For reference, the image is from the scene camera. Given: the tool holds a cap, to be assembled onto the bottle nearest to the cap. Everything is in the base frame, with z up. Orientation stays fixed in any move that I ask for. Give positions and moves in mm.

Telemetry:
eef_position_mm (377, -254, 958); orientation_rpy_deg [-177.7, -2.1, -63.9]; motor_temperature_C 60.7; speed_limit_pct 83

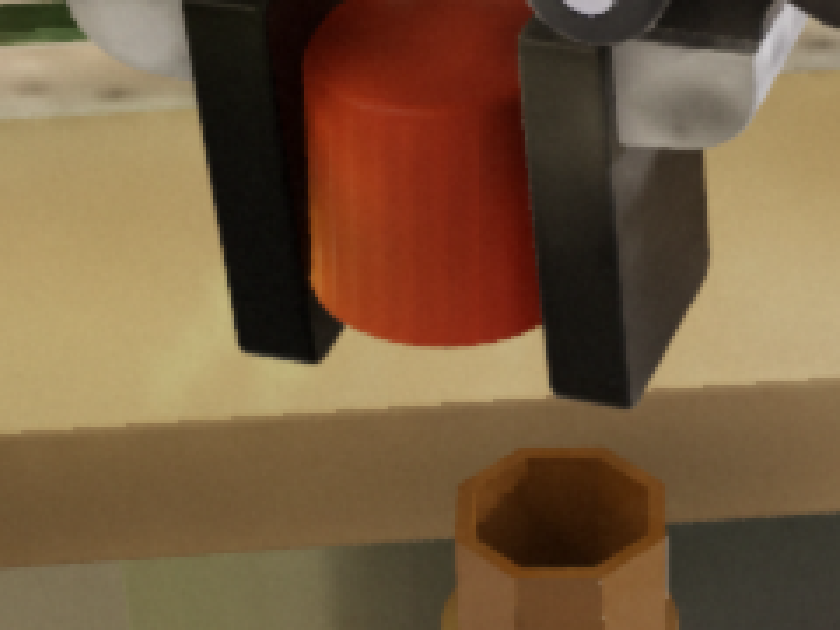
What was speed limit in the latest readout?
83%
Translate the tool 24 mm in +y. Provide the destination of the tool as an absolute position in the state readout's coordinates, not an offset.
(377, -230, 958)
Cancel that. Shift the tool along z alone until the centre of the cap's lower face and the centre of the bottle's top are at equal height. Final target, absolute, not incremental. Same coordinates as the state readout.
(377, -254, 938)
